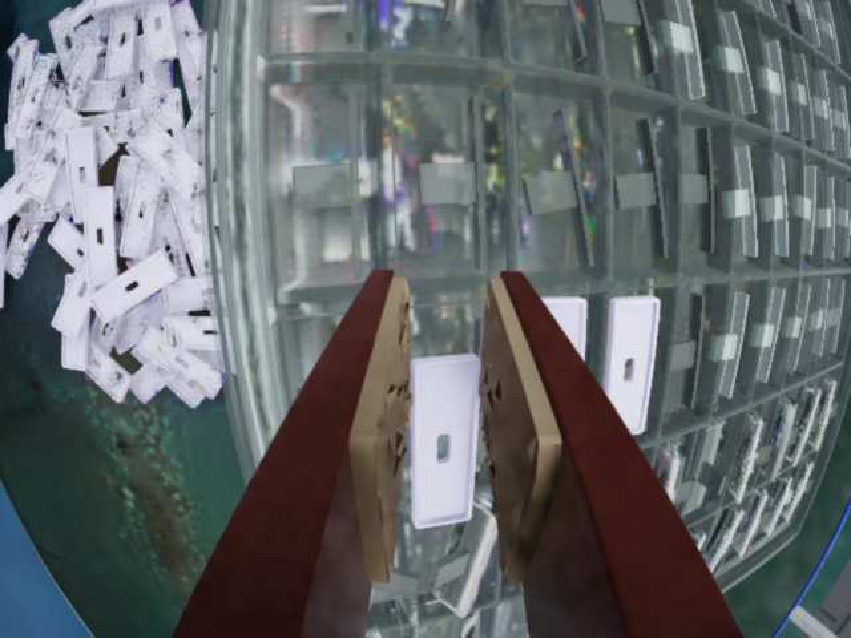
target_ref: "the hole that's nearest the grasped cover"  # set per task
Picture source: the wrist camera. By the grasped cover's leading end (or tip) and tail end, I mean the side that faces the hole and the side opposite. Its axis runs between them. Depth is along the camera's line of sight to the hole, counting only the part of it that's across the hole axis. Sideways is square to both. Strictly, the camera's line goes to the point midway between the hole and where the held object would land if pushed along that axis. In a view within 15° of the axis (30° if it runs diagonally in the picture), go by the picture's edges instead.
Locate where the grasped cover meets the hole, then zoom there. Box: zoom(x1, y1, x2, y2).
zoom(240, 210, 640, 610)
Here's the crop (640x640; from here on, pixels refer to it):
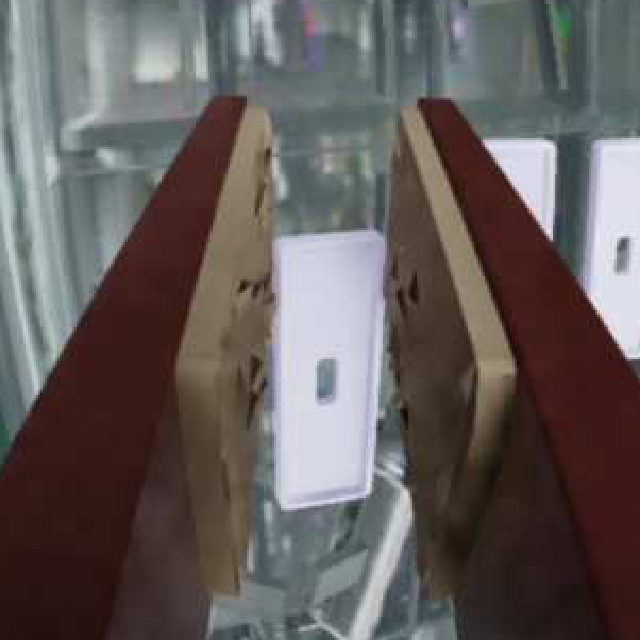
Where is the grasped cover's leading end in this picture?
[323, 375]
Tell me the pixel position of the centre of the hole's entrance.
[350, 316]
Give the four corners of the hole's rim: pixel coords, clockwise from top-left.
[256, 159], [432, 143], [422, 435], [274, 465]
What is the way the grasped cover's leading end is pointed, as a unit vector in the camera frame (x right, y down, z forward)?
[-0.25, -0.26, 0.93]
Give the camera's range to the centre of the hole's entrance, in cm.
8.6 cm
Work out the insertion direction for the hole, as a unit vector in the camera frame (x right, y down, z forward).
[-0.26, -0.23, 0.94]
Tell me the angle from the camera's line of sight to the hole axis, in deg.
32
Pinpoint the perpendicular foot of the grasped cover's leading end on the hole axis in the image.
[363, 333]
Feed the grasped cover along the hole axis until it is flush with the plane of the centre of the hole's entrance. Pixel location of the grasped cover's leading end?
[311, 356]
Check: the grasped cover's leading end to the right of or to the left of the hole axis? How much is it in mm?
6.7 mm left
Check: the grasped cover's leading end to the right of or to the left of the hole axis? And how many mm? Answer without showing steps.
6.7 mm left
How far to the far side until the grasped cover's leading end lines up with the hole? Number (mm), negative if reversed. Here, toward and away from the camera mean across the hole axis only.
-1.7
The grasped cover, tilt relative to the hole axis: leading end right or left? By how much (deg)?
1° right
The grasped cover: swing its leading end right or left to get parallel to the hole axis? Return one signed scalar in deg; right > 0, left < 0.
-1
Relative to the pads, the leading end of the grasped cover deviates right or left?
left
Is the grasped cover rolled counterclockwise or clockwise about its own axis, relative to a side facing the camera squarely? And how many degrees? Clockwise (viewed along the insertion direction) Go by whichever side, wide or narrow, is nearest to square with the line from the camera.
25° clockwise
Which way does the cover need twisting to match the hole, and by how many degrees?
Counterclockwise, 2°
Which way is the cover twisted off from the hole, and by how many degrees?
Clockwise, 2°
